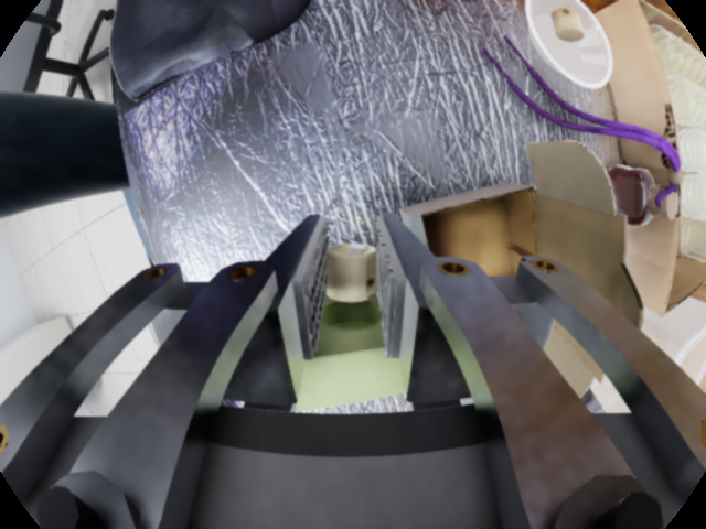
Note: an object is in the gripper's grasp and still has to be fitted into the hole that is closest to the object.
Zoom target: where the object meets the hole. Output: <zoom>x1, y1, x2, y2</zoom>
<zoom>300, 230, 420, 350</zoom>
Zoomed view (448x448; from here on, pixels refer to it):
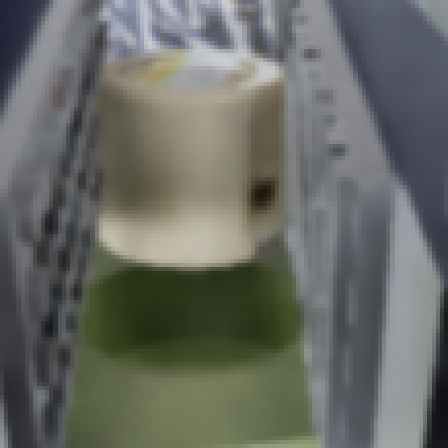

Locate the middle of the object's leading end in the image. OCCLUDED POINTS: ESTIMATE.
(191, 232)

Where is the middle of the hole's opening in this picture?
(193, 308)

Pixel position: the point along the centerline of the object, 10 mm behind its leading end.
(191, 136)

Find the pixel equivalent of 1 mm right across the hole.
10.4

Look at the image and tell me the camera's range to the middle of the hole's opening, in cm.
10.2 cm

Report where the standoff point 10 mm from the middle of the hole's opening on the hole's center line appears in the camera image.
(190, 213)

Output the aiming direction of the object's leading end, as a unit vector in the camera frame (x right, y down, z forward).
[0.00, 0.96, 0.29]

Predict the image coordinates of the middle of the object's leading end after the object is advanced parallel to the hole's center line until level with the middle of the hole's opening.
(193, 282)

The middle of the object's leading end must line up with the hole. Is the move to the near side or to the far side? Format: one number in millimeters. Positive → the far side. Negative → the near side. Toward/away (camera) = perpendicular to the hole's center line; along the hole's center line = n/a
-5.6

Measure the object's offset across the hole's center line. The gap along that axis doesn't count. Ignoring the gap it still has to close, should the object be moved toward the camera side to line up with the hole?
Yes

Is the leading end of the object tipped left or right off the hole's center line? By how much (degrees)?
1 deg left
